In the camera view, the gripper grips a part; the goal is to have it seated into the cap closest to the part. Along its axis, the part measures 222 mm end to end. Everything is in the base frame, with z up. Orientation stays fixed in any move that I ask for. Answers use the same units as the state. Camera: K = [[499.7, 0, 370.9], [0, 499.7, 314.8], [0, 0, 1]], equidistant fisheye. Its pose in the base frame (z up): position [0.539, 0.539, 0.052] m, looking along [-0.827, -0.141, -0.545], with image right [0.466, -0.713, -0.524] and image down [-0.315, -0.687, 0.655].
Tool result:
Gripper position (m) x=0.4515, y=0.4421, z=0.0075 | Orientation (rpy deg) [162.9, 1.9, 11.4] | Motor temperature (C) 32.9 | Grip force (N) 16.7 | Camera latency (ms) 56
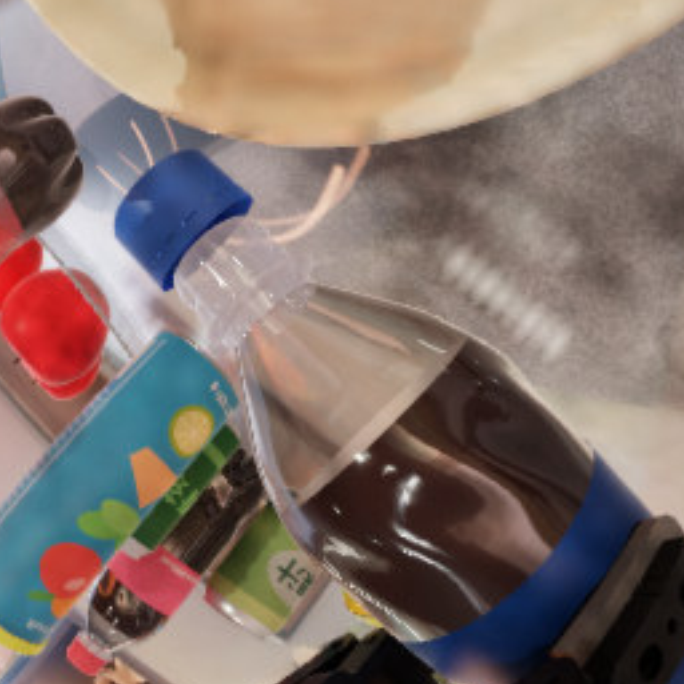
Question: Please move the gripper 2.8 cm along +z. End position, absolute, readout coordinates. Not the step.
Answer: x=0.4515, y=0.4421, z=0.0355
